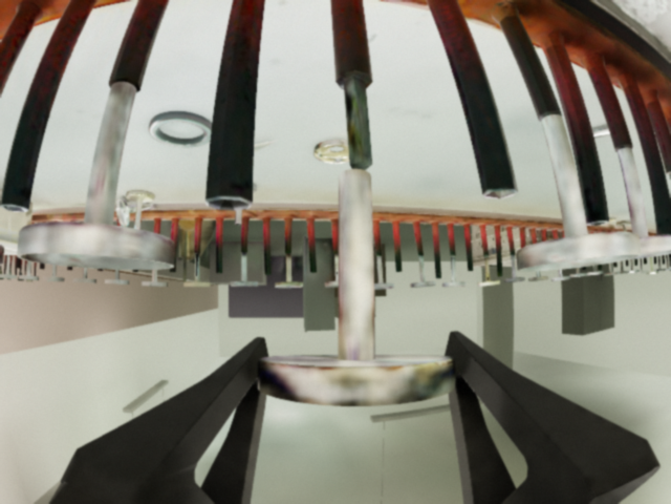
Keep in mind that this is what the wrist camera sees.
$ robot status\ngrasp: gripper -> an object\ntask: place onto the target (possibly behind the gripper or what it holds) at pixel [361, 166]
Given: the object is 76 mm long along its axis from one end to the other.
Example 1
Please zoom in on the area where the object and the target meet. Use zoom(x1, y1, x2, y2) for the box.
zoom(300, 130, 410, 240)
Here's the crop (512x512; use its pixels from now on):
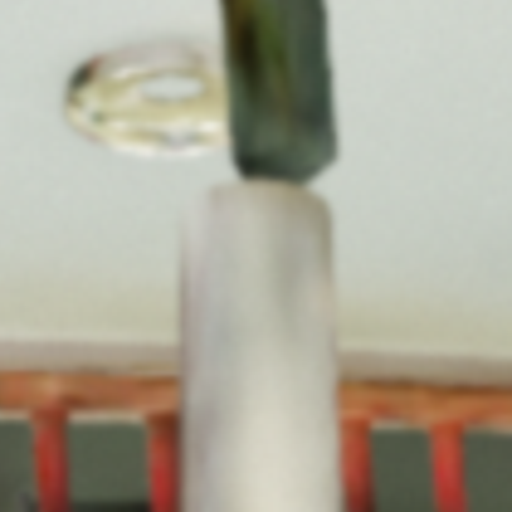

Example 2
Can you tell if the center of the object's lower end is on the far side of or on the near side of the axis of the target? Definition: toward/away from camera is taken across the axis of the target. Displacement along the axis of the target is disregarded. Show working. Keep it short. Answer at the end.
Leading end at (255, 216), target at (284, 170)
Gap along the axis ≈ 4.7 mm
Pushed straight on, it lands at (253, 163)
Its miss has a component of 7.5 px to the near side
Scale that way ≈ 4.42 px/mm
Offset = 7.5 / 4.42 = 1.7 mm
Answer: Near side

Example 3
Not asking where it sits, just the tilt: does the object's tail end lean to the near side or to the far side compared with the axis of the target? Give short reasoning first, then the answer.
If it were straight, the object would be seen about 70° from end-on
It's seen about 62° from end-on
Its tail end leans 70 - 62 = 8° to the near side, so its leading end points to the far side
Answer: Near side

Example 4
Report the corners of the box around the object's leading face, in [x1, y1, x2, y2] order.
[179, 179, 330, 249]

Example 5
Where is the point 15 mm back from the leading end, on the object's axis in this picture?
(258, 385)

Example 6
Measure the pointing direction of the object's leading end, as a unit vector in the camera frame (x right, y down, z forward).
[0.00, -0.97, 0.26]

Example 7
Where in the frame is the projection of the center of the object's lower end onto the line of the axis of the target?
(286, 222)
